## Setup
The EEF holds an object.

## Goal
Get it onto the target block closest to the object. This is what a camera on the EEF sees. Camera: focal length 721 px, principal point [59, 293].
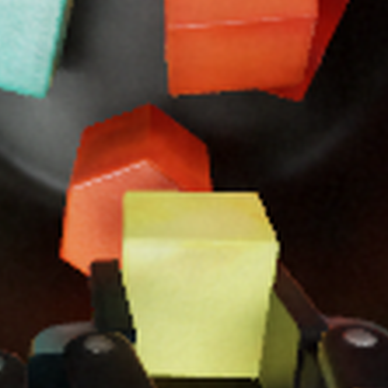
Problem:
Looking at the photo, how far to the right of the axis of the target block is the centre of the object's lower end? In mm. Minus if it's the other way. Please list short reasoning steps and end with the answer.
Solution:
Leading end at [185, 254], target block at [134, 233]
Gap along the axis ≈ 12.9 mm
Pushed straight on, it lands at [184, 228]
Its miss has a component of 50.3 px to the right
Scale that way ≈ 3.93 px/mm
Offset = 50.3 / 3.93 = 12.8 mm
So: 12.8
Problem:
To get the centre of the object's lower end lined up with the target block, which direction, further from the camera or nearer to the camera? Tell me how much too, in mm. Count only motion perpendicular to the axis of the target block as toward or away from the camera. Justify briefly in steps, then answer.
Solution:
Leading end at [185, 254], target block at [134, 233]
Gap along the axis ≈ 12.9 mm
Pushed straight on, it lands at [184, 228]
Its miss has a component of 6.1 px nearer to the camera
Scale that way ≈ 3.41 px/mm
Offset = 6.1 / 3.41 = 1.8 mm
So: 1.8 mm further
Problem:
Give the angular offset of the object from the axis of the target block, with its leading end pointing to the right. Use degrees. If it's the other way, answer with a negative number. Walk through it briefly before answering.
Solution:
Leading end at [185, 254]
20 mm back along its center line: [192, 295]
If it were straight, that would be at [187, 302]
The difference has a component of 4.3 px to the right
At about 4.68 px/mm, that's 4.3 / 4.68 = 0.9 mm
Its rear end leans asin(0.9 / 20) = 3° that way, so its leading end points to the left
So: -3
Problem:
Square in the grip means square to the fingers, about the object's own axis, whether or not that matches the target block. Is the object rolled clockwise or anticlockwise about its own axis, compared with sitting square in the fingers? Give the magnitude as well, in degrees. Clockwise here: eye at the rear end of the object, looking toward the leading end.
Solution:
0°
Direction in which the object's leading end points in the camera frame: [0.08, -0.49, 0.87]
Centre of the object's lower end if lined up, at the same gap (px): [132, 259]
